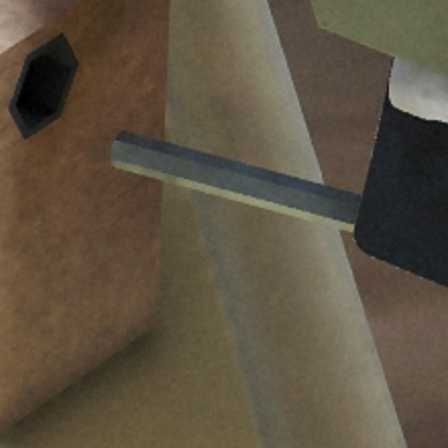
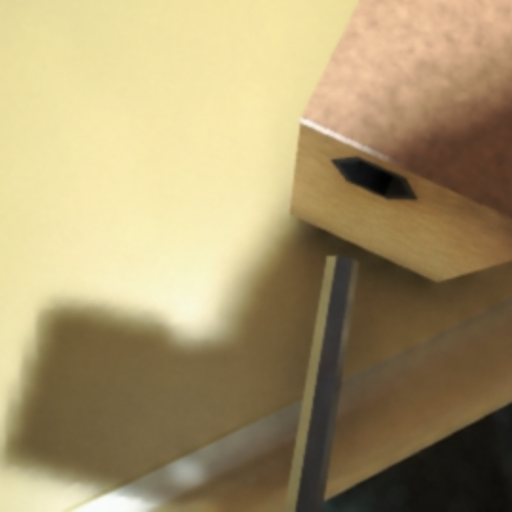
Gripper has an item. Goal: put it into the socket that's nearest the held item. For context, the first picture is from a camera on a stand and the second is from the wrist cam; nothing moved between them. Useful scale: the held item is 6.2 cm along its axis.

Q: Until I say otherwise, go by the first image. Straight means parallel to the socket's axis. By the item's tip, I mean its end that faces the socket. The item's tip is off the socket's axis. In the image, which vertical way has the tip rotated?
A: Down

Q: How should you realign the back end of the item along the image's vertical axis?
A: Tilt it down

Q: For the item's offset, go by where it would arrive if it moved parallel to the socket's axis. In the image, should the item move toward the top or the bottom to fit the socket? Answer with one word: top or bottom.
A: top

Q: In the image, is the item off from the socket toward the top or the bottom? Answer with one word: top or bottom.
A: bottom

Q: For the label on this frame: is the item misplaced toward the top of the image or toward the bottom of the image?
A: Bottom

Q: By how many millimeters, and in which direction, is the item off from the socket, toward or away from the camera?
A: 3 mm away from the camera

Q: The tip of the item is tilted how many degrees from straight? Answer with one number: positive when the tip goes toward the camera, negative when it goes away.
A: +10°
